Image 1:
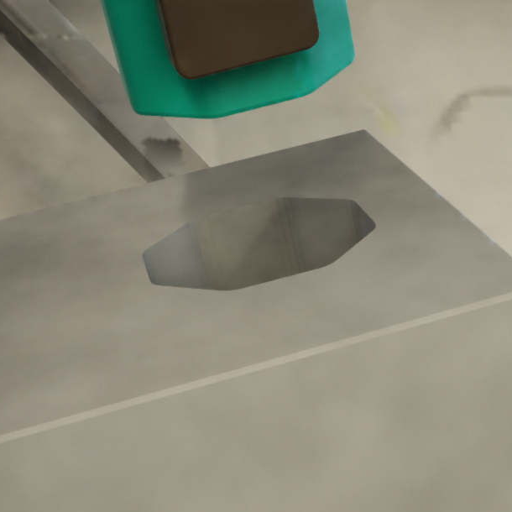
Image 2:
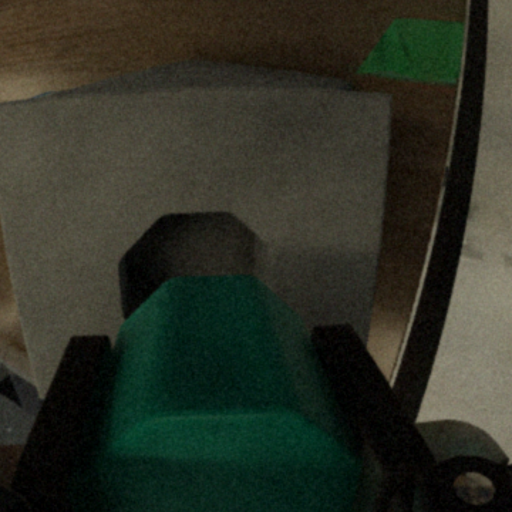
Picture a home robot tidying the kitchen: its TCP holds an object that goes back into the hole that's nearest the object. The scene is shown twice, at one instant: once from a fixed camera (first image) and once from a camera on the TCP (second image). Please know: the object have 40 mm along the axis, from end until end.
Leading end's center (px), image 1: (238, 74)
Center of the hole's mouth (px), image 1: (257, 240)
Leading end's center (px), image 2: (212, 357)
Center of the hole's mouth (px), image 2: (197, 286)
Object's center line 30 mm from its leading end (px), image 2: (220, 462)
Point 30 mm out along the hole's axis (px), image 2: (211, 348)
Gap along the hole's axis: 28.7 mm
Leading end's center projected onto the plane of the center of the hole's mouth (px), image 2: (199, 297)
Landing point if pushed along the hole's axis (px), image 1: (274, 234)
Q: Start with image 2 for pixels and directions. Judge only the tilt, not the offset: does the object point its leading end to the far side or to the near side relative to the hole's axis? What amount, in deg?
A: Far side, 2°
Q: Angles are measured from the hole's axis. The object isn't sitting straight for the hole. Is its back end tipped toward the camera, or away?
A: Toward
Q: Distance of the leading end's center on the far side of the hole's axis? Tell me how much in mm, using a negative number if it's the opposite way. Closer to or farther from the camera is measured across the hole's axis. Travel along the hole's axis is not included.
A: 3.1
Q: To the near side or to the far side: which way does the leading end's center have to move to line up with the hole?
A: Near side
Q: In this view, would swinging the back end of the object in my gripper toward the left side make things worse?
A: Yes
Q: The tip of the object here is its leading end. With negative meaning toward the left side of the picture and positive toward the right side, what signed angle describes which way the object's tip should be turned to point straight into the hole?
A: -5°
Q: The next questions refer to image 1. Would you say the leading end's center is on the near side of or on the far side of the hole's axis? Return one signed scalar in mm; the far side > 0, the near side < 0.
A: 0.7
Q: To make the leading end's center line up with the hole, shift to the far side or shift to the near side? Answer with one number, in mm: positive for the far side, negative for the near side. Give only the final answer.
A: -0.7
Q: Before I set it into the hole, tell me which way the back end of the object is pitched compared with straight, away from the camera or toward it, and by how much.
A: Toward the camera by 5°
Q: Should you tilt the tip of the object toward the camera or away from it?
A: toward
